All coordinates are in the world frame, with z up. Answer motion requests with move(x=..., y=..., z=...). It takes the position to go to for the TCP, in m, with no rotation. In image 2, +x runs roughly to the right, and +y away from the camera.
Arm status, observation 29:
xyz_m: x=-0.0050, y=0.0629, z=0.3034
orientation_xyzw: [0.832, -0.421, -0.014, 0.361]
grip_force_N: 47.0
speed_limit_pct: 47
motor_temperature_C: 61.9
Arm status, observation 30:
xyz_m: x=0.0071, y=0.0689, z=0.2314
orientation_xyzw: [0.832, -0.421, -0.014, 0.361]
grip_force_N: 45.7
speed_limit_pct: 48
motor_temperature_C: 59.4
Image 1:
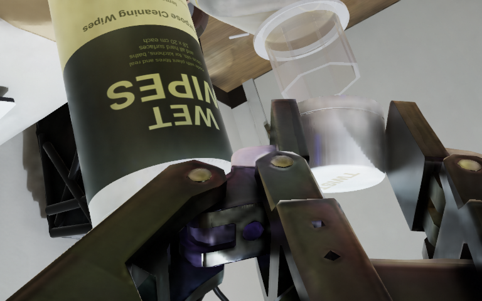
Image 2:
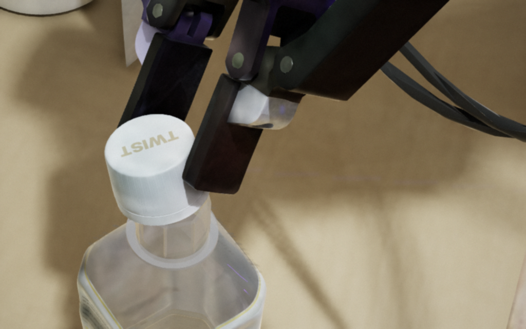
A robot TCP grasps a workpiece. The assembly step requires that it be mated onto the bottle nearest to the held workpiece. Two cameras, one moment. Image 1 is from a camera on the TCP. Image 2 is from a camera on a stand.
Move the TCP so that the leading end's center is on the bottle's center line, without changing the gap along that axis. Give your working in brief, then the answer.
Now at x=0.0071, y=0.0689, z=0.2314
Move by x=0.0027, y=0.0040, z=0.0000
x: 0.0071 + 0.0027 = 0.0098
y: 0.0689 + 0.0040 = 0.0729
z: 0.2314 + 0.0000 = 0.2314
Answer: move(x=0.0098, y=0.0729, z=0.2314)

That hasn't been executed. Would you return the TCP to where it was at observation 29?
move(x=-0.0050, y=0.0629, z=0.3034)

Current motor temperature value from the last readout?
59.4 C

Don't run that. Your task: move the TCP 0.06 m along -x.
move(x=-0.0529, y=0.0689, z=0.2314)
